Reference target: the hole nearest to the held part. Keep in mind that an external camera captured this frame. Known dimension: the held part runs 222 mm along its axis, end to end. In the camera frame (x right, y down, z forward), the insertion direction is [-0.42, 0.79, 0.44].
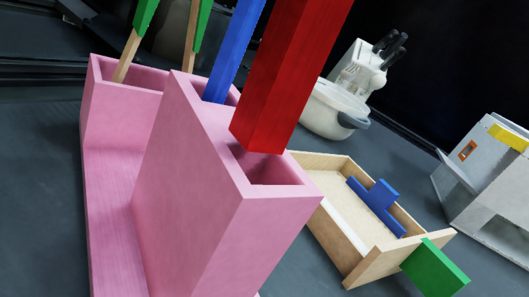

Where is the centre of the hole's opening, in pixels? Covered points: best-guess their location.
(264, 162)
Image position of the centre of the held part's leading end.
(254, 142)
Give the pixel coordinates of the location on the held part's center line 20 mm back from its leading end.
(277, 88)
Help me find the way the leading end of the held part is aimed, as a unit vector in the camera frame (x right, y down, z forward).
[-0.37, 0.85, 0.37]
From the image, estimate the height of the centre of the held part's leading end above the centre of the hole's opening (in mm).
4.5
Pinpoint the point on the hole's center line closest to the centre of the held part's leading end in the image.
(269, 152)
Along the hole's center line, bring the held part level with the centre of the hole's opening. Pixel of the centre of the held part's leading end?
(249, 152)
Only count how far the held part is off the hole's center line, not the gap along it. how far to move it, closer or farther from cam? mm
closer, 1.3 mm
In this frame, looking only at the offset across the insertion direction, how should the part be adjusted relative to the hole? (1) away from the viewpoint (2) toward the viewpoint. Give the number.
2
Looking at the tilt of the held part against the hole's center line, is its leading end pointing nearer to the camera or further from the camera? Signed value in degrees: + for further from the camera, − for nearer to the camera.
-4
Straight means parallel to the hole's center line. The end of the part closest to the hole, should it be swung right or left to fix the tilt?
It should be swung left.
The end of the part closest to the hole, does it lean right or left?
It leans right.
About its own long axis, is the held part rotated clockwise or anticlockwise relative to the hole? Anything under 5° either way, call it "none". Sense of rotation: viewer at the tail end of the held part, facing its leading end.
none
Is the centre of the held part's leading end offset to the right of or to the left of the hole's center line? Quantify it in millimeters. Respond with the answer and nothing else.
6.2 mm left
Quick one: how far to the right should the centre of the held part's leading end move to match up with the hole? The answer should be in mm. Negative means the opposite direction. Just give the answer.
6.2
